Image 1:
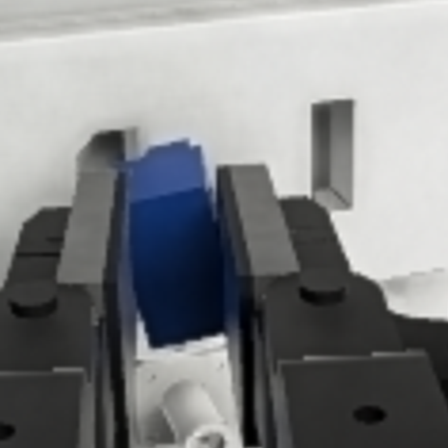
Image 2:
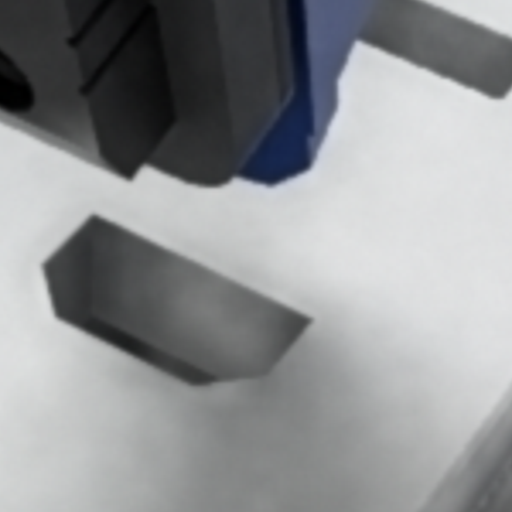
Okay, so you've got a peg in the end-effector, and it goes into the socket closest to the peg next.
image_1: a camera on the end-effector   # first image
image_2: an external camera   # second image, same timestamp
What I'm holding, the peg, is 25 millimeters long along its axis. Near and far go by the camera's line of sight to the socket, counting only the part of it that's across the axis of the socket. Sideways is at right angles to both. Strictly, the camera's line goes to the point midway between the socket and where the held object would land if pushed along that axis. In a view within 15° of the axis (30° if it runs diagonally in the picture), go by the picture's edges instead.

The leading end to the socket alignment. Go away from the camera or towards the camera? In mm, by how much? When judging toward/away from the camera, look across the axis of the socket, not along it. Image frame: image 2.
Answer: Towards, 7.8 mm
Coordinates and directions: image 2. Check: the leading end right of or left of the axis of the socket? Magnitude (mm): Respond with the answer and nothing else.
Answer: Right, 2.3 mm
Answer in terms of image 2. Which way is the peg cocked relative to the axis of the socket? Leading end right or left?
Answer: Right
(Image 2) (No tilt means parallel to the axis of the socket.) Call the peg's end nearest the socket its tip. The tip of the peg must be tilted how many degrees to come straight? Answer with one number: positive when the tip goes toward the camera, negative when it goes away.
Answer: +11°
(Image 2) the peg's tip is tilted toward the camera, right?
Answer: no
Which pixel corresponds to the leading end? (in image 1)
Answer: [174, 196]
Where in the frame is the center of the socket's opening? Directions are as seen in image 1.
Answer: [108, 188]
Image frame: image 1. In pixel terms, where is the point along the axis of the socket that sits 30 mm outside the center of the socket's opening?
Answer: [153, 270]
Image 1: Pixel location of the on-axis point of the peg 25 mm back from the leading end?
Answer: [177, 269]
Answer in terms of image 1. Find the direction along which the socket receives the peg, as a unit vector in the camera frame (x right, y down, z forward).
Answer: [-0.28, -0.26, 0.92]
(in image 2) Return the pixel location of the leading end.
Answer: [207, 119]
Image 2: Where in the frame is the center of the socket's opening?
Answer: [163, 306]
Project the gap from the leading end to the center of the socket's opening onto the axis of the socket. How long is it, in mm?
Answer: 10.8 mm
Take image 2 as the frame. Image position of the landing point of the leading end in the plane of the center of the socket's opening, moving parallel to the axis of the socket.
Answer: [200, 231]
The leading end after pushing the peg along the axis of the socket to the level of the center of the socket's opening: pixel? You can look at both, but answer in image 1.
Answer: [157, 171]
